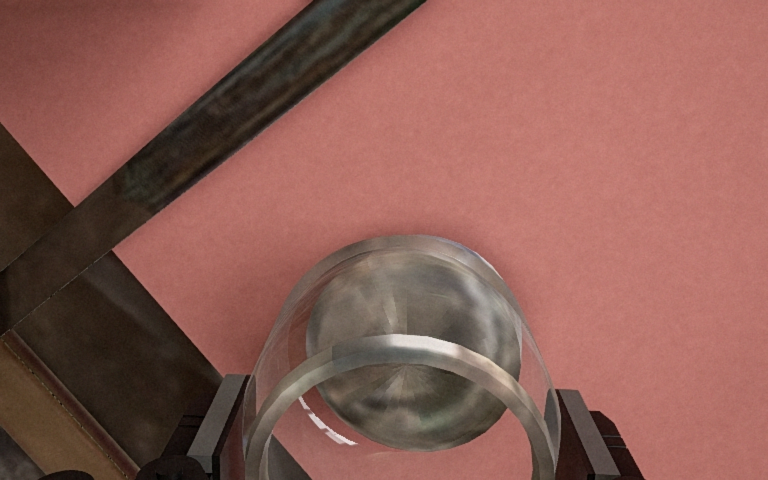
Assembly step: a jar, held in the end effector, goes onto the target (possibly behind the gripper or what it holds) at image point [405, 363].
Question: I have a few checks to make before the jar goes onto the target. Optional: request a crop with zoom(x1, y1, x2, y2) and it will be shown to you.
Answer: zoom(230, 130, 580, 480)
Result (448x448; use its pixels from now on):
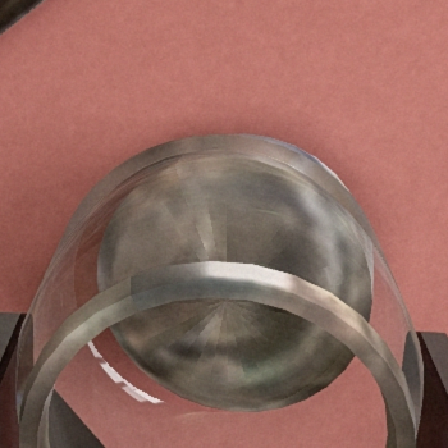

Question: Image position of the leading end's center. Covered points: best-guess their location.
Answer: (219, 286)

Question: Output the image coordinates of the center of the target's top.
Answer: (225, 299)

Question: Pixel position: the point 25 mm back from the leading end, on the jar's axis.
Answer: (218, 341)

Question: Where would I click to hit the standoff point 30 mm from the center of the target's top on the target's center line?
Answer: (200, 363)

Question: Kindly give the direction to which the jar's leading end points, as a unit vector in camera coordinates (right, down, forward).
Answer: [0.03, -0.29, 0.96]

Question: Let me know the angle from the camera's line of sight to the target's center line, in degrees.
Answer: 29

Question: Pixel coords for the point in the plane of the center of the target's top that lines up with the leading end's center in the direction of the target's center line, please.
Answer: (225, 271)

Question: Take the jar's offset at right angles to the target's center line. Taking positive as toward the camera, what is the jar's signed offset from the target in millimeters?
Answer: +6.9 mm

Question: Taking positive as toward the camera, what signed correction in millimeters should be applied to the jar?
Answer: -6.9 mm

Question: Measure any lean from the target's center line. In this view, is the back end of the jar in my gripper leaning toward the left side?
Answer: No
